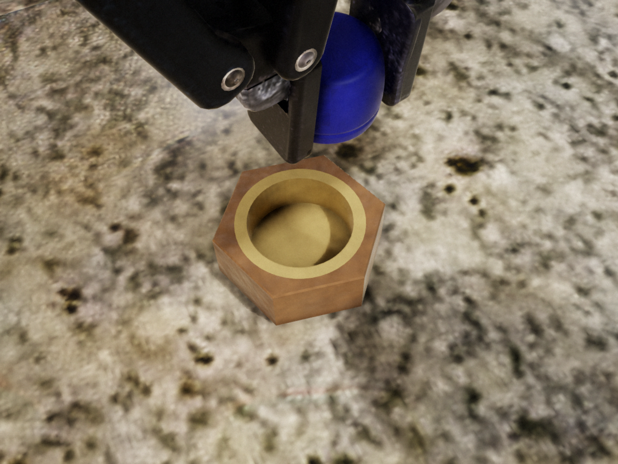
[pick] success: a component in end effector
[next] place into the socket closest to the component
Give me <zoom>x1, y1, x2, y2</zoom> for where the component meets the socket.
<zoom>170, 0, 510, 340</zoom>
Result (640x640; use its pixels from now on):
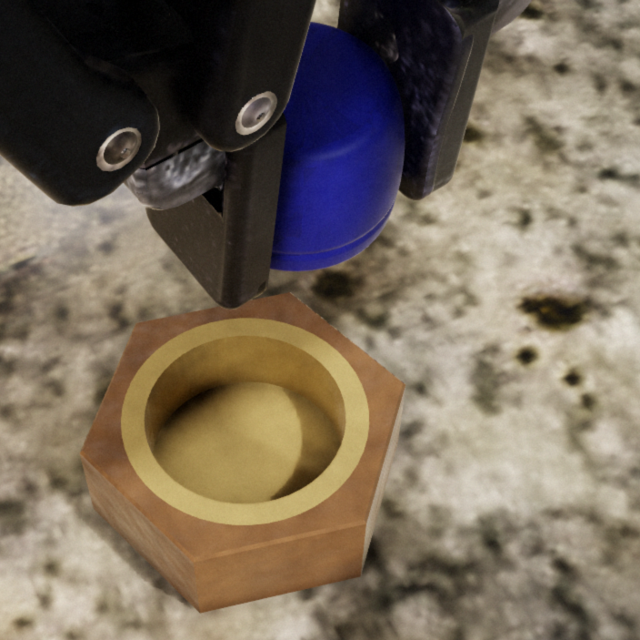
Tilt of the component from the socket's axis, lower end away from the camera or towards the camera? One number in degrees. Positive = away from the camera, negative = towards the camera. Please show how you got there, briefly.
If it were straight, the component would be seen about 43° from end-on
It's seen about 40° from end-on
Its top leans 43 - 40 = 3° towards the camera, so its lower end points away from the camera
Answer: 3
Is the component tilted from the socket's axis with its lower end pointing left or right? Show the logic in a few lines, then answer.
Lower end at (292, 195)
20 mm back along its center line: (300, 100)
If it were straight, that would be at (292, 94)
The difference has a component of 7.3 px right
At about 7.28 px/mm, that's 7.3 / 7.28 = 1.0 mm
Its top leans asin(1.0 / 20) = 3° that way, so its lower end points left
Answer: Left
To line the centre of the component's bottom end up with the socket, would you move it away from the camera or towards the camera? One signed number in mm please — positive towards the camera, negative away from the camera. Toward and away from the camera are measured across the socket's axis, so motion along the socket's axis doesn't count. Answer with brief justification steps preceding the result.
Lower end at (292, 195), socket at (245, 416)
Gap along the axis ≈ 30.8 mm
Pushed straight in, it lands at (291, 322)
Its miss has a component of 93.0 px away from the camera
Scale that way ≈ 4.87 px/mm
Offset = 93.0 / 4.87 = 19.1 mm
Answer: 19.1
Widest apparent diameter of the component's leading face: 199 px
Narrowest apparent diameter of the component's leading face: 155 px
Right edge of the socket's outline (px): (346, 414)
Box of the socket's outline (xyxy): [144, 335, 345, 503]
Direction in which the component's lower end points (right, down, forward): [-0.04, 0.49, 0.87]
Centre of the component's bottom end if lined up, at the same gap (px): (239, 295)
